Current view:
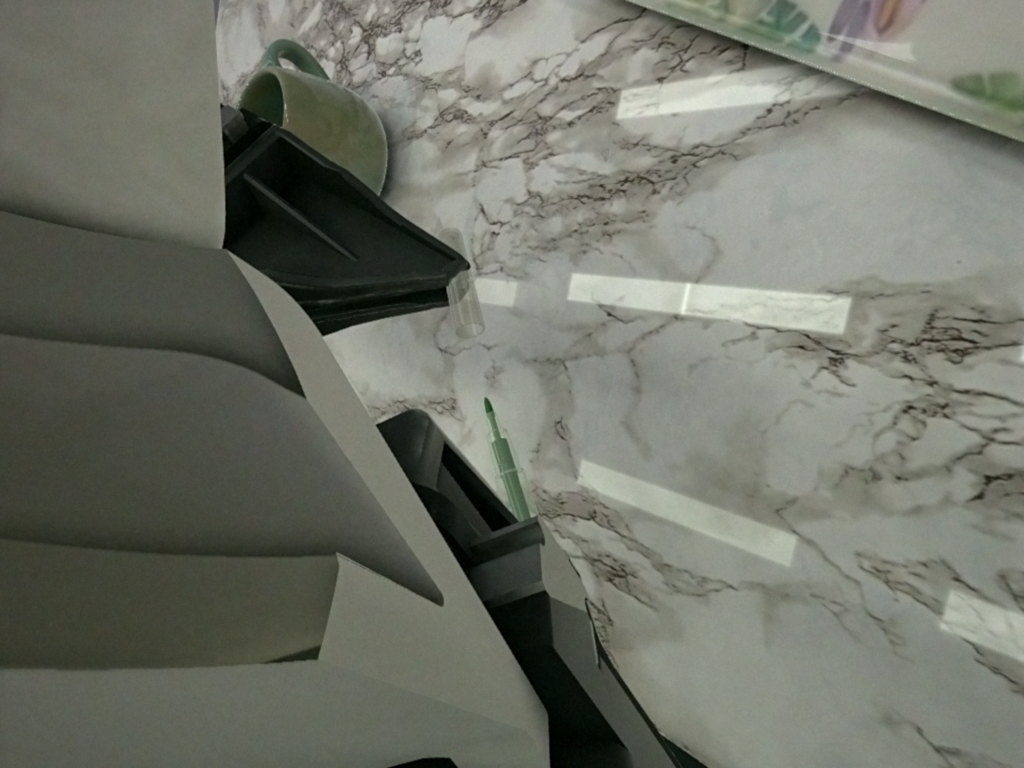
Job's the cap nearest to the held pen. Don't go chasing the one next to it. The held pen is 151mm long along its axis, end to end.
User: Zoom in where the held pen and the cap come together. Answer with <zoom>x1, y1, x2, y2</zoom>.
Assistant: <zoom>410, 310, 590, 490</zoom>
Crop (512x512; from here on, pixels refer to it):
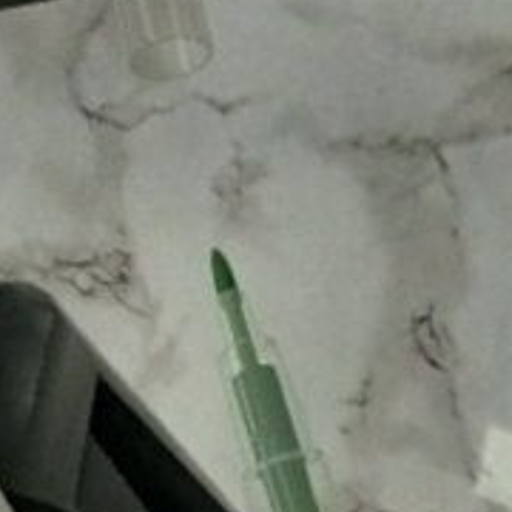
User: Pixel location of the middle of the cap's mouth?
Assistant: (171, 58)
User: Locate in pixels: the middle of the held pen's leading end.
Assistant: (214, 247)
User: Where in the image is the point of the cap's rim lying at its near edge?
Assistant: (167, 40)
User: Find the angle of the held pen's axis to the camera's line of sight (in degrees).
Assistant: 68
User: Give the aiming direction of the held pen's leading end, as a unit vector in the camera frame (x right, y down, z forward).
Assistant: [-0.29, -0.87, 0.39]
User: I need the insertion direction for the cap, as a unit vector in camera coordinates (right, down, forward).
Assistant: [-0.22, -0.89, 0.39]
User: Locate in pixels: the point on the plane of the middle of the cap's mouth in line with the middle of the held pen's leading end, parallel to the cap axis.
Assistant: (177, 84)
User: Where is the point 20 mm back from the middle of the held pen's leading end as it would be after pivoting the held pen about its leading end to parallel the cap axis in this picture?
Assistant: (250, 410)
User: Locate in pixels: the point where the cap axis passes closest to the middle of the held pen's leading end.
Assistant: (209, 226)
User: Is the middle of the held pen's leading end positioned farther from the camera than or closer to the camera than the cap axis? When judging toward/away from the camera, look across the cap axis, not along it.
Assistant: Farther
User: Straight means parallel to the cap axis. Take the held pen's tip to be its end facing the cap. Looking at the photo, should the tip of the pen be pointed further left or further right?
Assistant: It should be pointed further right.
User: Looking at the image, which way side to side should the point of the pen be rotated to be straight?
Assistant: Right
